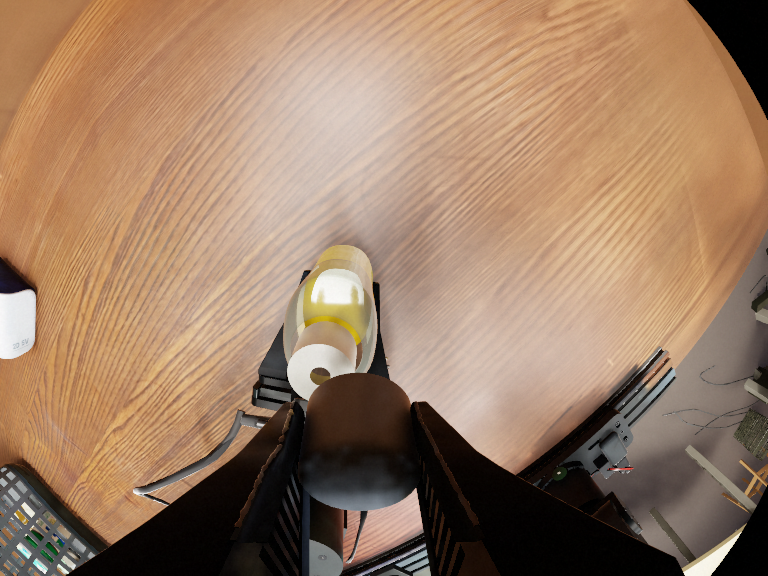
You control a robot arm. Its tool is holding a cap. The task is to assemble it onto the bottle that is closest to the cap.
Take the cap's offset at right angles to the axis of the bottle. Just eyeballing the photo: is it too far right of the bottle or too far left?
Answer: It's too far right.
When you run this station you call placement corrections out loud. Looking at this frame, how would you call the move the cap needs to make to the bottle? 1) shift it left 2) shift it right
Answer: 1
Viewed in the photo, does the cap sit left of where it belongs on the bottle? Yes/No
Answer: No
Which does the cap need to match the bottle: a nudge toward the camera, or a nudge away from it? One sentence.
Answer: It needs a nudge away from the camera.
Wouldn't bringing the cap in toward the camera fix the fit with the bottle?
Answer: No
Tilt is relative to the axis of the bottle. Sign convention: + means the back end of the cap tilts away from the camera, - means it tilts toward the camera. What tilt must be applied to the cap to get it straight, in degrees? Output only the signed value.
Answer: -8
